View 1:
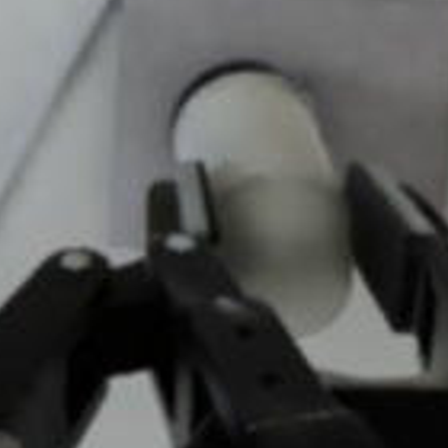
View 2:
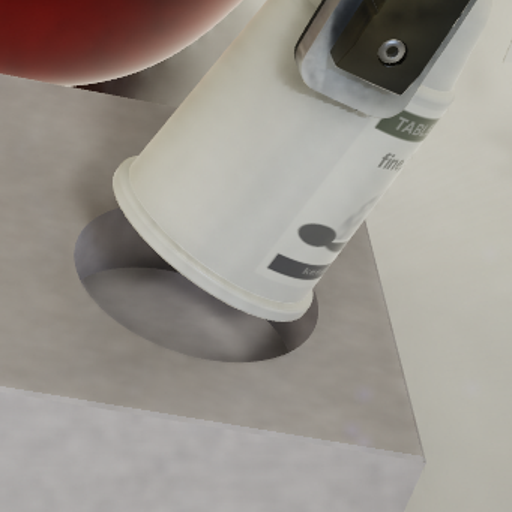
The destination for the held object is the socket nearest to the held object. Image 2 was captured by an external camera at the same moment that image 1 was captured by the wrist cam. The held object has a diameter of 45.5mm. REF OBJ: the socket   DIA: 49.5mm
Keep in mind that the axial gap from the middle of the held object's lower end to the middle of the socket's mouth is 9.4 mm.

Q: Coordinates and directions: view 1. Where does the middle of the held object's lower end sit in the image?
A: (245, 139)
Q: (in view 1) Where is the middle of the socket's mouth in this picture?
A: (245, 136)
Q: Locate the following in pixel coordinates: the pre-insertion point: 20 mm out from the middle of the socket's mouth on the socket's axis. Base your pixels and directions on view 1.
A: (248, 144)
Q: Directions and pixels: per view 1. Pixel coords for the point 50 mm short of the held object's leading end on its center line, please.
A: (276, 235)
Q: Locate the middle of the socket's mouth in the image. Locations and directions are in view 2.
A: (196, 279)
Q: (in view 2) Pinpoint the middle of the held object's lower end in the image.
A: (209, 242)
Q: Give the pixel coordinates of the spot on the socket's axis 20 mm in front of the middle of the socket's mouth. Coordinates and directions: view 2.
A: (225, 198)
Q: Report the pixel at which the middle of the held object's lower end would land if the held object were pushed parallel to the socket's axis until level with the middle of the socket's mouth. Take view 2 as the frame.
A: (195, 280)
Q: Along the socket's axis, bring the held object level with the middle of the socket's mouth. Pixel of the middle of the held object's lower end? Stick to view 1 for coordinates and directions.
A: (244, 135)
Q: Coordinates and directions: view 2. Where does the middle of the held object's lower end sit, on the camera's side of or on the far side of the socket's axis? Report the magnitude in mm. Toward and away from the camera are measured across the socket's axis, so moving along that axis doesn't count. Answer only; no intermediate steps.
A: camera's side, 0.4 mm
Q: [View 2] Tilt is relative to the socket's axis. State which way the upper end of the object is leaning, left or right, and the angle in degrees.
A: Right, 17 degrees
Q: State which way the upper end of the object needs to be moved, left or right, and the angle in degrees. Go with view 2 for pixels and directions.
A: Left, 17 degrees
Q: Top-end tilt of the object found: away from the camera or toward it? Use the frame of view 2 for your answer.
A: The top end is tilted 12° away from the camera.
